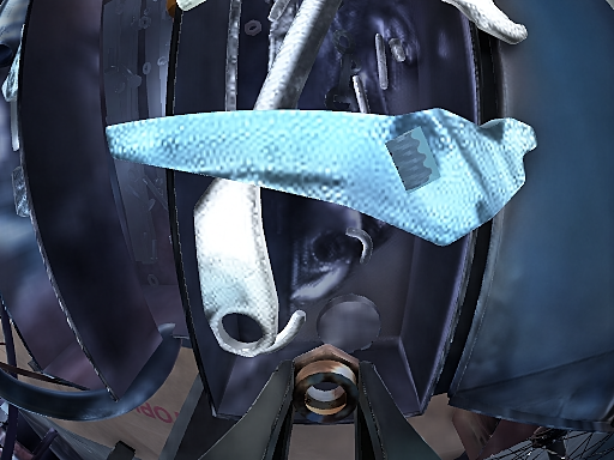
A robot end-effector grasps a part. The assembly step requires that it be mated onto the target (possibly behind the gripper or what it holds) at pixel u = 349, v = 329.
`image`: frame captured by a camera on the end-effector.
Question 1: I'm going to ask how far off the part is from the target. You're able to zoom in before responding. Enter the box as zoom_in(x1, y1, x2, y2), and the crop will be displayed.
zoom_in(260, 250, 460, 450)
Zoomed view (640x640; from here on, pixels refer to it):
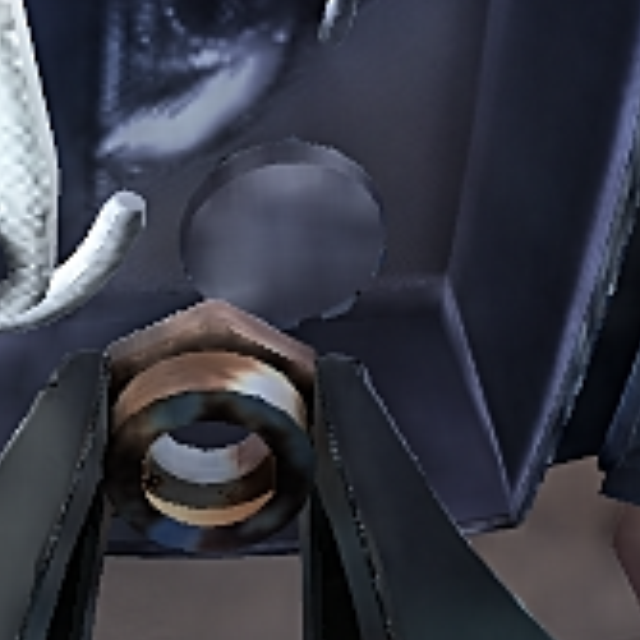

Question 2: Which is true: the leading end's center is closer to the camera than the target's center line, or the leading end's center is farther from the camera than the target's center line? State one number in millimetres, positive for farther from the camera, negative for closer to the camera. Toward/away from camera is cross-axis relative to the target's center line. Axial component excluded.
-1.8

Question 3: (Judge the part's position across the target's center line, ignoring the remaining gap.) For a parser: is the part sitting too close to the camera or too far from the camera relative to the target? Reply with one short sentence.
It is too close to the camera.

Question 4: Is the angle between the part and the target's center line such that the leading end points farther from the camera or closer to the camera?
Farther
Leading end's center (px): (209, 399)
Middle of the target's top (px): (285, 252)
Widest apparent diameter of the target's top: 203 px
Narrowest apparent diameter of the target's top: 157 px
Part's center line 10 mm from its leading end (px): (209, 444)
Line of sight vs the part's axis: 31°
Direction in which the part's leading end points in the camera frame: [0.07, -0.01, 1.00]
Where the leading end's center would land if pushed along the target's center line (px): (203, 252)
